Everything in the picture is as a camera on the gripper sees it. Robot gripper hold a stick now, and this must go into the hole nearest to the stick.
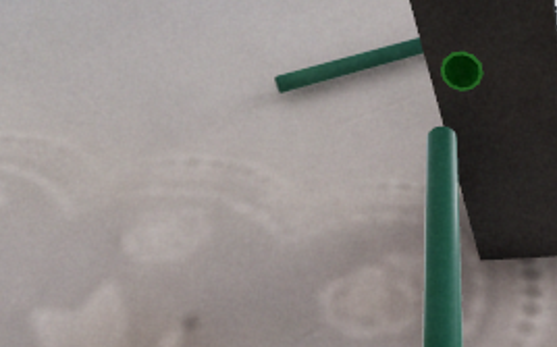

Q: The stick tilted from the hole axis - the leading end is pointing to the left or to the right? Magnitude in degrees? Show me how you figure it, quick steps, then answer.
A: Leading end at (441, 137)
30 mm back along its center line: (442, 273)
If it were straight, that would be at (406, 267)
The difference has a component of 36.5 px to the right
At about 7.3 px/mm, that's 36.5 / 7.3 = 5.0 mm
Its rear end leans asin(5.0 / 30) = 10° that way, so its leading end points to the left
=> 10 degrees left

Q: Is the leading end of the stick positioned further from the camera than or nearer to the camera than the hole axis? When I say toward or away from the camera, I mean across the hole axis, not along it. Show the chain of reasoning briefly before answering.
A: Leading end at (441, 137), hole at (461, 71)
Gap along the axis ≈ 13.3 mm
Pushed straight in, it lands at (453, 93)
Its miss has a component of 23.1 px further from the camera
Scale that way ≈ 5.11 px/mm
Offset = 23.1 / 5.11 = 4.5 mm
=> further

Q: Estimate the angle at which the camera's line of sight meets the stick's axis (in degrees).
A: 37

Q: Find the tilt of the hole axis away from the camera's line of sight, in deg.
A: 31
